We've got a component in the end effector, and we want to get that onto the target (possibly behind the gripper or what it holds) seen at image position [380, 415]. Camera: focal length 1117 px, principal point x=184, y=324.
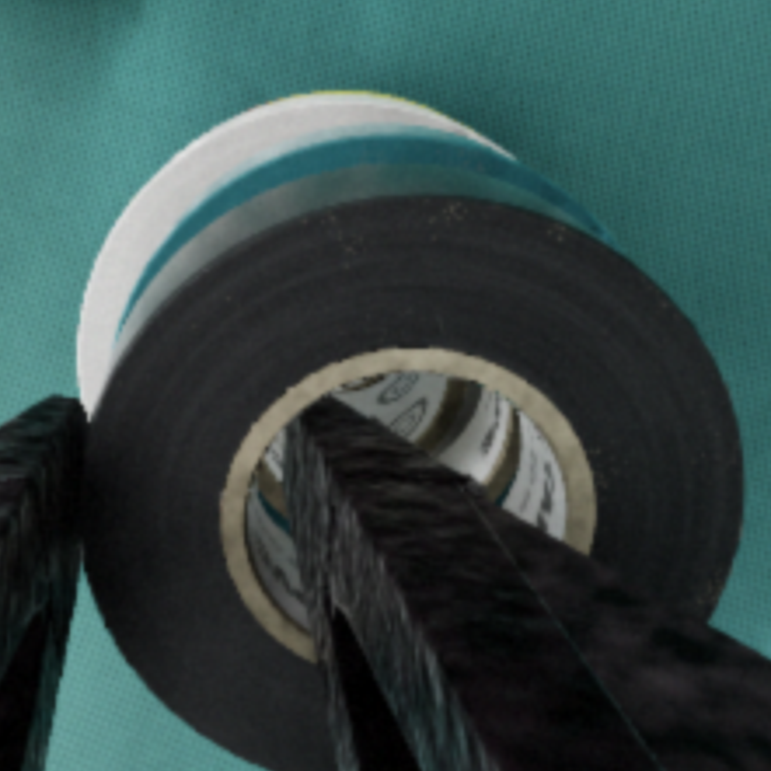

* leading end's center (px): x=383, y=448
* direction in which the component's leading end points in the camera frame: [0.05, -0.30, 0.95]
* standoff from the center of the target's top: 11.6 mm
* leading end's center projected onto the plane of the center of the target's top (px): x=376, y=415

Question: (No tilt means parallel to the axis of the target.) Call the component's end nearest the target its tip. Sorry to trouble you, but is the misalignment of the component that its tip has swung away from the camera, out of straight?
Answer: No

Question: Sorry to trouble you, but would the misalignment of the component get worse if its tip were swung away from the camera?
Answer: No
